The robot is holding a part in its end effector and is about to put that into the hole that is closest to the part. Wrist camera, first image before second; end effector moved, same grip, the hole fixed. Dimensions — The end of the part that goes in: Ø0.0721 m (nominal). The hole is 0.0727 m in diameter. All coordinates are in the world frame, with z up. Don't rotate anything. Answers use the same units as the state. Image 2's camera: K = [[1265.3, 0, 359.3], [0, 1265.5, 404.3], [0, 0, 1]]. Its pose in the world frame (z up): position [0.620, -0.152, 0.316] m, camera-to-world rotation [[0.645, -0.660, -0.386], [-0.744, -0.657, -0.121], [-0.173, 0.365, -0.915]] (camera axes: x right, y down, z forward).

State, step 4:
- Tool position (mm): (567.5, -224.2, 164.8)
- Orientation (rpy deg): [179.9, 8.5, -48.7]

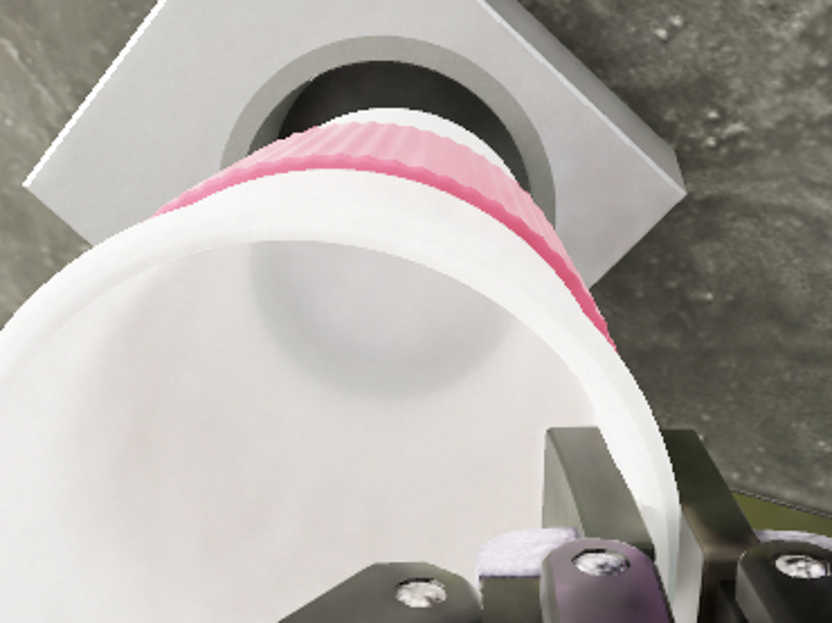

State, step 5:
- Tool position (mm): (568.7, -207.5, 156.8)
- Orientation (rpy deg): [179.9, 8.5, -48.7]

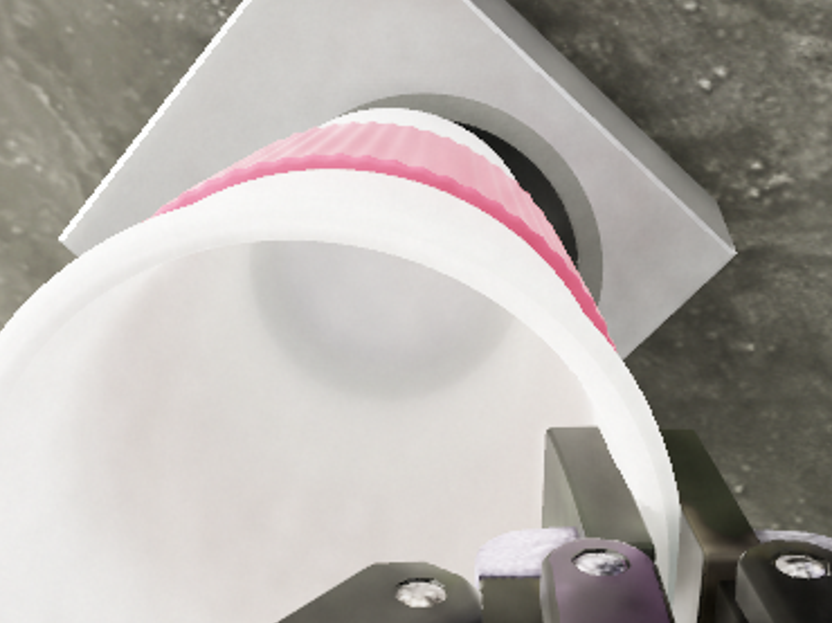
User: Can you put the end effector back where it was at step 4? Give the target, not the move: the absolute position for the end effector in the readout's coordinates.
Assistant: (567.5, -224.2, 164.8)
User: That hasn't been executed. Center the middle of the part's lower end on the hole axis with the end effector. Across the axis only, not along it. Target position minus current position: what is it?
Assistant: (1.4, -9.3, 0.0)
